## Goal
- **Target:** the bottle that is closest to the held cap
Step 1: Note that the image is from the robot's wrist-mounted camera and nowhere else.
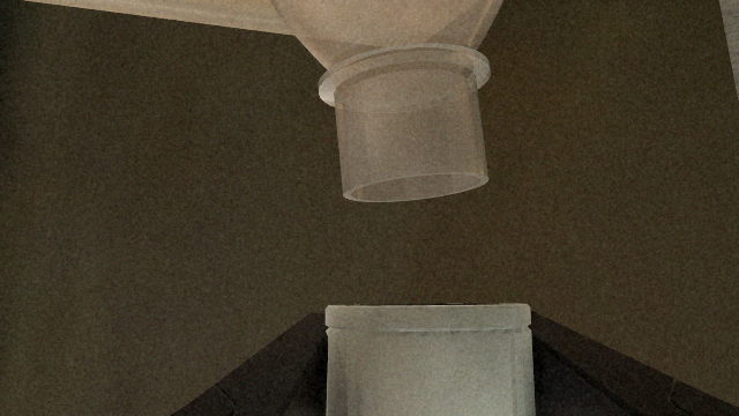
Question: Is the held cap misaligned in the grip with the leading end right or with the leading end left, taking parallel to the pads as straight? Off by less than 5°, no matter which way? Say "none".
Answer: none
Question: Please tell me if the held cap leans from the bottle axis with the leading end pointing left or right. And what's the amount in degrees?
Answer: right, 5°
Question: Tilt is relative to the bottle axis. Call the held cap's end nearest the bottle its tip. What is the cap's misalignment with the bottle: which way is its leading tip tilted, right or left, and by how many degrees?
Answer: Right, 5 degrees
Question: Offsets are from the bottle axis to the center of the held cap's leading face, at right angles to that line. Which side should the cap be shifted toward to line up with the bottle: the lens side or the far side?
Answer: the far side
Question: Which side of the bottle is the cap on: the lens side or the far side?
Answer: the lens side
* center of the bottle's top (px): (415, 189)
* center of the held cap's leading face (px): (426, 304)
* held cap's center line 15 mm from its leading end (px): (428, 400)
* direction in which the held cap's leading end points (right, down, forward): [-0.01, -0.99, 0.15]
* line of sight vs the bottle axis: 80°
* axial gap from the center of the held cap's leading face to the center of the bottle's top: 19 mm
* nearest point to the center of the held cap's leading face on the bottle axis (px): (427, 303)
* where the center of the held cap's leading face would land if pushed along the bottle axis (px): (413, 186)
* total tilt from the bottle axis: 5°
